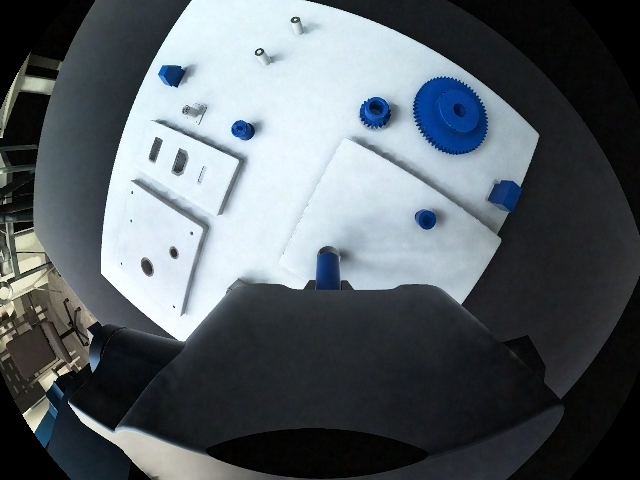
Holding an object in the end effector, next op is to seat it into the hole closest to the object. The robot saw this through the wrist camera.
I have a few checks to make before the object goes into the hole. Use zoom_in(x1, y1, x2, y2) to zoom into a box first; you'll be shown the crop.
zoom_in(300, 200, 400, 300)
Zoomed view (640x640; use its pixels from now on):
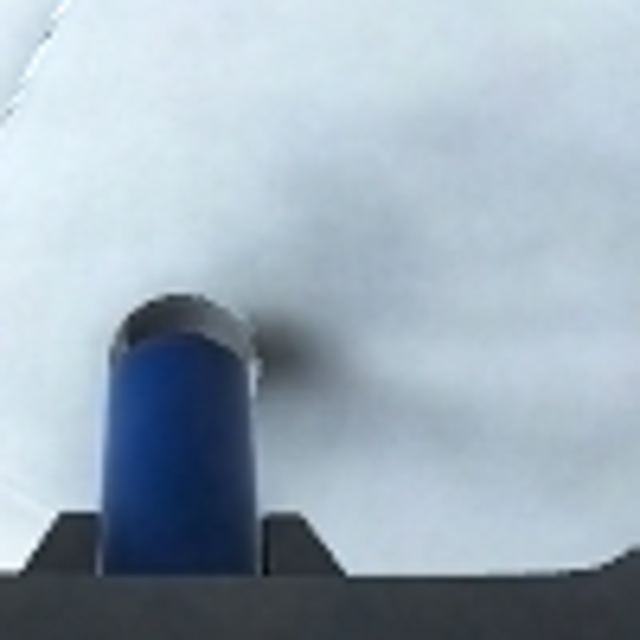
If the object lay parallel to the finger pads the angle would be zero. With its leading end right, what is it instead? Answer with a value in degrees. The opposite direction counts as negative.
1
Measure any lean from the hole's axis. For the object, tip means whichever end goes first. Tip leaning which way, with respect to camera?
Toward the camera.
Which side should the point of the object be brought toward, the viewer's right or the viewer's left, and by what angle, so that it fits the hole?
The viewer's right, 9°
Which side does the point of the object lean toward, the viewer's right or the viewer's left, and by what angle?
The viewer's left, 9°
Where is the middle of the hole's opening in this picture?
(182, 366)
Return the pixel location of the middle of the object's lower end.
(179, 387)
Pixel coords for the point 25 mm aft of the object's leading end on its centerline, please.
(178, 551)
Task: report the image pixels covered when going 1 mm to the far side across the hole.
8.3
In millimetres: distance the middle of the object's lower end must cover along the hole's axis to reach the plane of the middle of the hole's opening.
7.2 mm
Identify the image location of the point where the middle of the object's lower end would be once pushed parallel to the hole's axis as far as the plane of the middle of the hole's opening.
(184, 367)
